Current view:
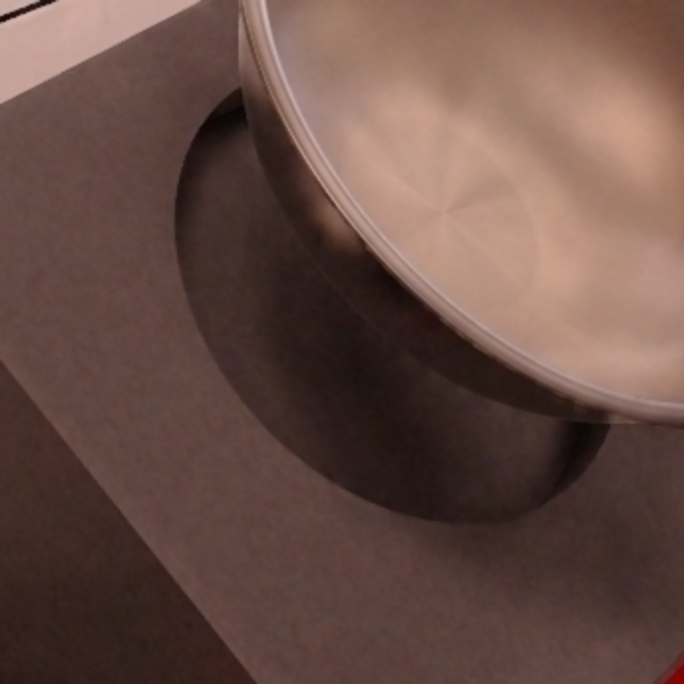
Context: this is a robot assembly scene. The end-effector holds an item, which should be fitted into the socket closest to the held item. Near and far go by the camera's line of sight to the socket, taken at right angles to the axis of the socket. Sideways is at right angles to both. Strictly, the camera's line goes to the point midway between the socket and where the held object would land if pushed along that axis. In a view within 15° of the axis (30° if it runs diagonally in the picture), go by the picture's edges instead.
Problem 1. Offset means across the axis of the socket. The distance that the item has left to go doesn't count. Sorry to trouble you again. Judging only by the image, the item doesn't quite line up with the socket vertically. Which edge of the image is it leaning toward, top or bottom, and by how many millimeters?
Top, 4.3 mm
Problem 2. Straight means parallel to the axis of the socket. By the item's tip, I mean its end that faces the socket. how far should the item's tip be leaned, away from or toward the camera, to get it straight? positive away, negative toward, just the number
+5°
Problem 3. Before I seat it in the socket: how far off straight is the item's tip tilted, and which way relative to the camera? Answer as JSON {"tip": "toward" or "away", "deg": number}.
{"tip": "toward", "deg": 5}
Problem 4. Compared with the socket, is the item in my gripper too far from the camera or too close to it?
It's too close to the camera.
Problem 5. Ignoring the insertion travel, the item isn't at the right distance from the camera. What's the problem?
It's too close to the camera.
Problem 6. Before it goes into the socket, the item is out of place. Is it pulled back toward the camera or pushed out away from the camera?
Pulled back
